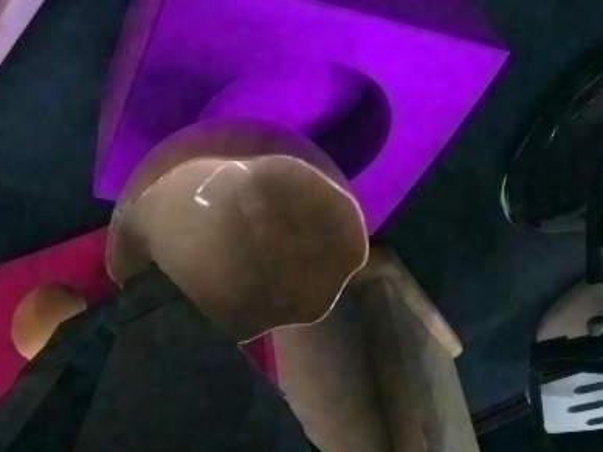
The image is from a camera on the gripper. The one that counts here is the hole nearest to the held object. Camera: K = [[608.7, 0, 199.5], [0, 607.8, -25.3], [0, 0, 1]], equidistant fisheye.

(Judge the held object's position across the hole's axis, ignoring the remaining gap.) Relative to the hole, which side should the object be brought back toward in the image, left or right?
Right
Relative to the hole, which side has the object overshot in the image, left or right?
Left
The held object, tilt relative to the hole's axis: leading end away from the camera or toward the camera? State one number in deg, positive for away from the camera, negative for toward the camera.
14
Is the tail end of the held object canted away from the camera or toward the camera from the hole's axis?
Toward
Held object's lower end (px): (229, 166)
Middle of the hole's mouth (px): (293, 139)
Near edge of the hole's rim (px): (283, 63)
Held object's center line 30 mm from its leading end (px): (238, 264)
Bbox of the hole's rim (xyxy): [190, 60, 391, 202]
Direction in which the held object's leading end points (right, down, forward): [-0.01, -0.29, 0.96]
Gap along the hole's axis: 5.4 mm
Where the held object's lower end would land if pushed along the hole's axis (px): (226, 148)
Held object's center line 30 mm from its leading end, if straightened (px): (243, 289)
